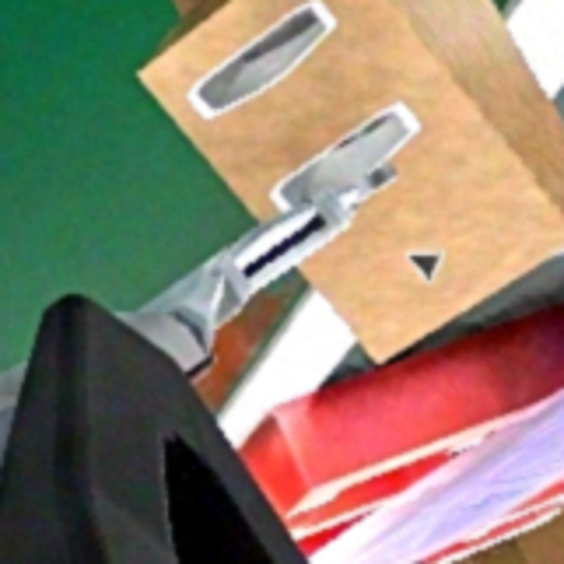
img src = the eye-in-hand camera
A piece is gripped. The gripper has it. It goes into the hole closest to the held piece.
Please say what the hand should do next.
Tilt the piece's back end 10° right and 12° away from the camera, pivoting on its leading end. Shift the piece 2.3 mm left and 2.2 mm towards the camera. Then push it straight in.
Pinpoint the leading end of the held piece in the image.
[344, 205]
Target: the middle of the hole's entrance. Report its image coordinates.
[345, 164]
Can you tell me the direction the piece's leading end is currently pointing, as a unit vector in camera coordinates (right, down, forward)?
[0.32, -0.12, 0.94]
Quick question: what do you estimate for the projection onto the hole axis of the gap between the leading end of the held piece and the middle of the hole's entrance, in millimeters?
9.9
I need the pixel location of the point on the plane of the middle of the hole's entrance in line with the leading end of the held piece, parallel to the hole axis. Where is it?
[354, 181]
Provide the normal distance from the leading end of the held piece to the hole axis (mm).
3.2
